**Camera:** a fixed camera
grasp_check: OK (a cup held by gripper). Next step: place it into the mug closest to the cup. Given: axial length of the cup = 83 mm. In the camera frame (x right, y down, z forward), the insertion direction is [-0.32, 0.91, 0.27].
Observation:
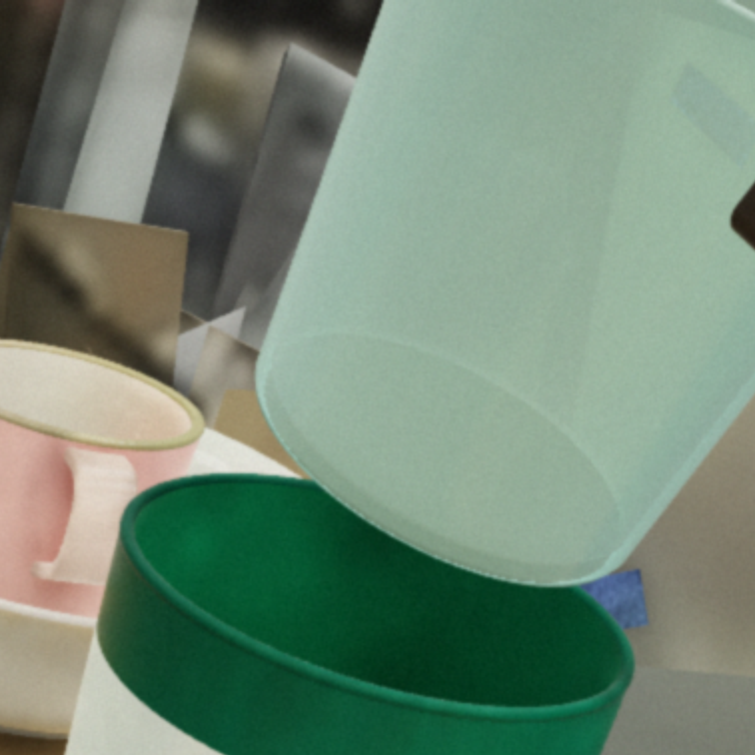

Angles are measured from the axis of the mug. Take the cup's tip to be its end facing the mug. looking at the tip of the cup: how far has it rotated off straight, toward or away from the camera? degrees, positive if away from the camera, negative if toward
+9°
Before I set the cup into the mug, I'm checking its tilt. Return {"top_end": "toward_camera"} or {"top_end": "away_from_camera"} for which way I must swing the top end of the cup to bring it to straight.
{"top_end": "away_from_camera"}
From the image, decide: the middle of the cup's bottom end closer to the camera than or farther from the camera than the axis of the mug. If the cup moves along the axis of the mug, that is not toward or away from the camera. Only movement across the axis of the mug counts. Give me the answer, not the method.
farther
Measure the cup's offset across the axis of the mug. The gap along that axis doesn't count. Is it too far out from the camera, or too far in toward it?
Too far out from the camera, 8 mm.
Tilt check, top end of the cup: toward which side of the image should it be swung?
Left
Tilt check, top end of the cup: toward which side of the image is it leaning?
Right
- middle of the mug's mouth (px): (385, 581)
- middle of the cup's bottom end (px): (444, 459)
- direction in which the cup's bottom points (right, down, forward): [-0.47, 0.79, 0.40]
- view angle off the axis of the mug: 70°
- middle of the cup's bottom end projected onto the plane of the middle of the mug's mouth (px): (408, 569)
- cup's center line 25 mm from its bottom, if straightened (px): (497, 295)
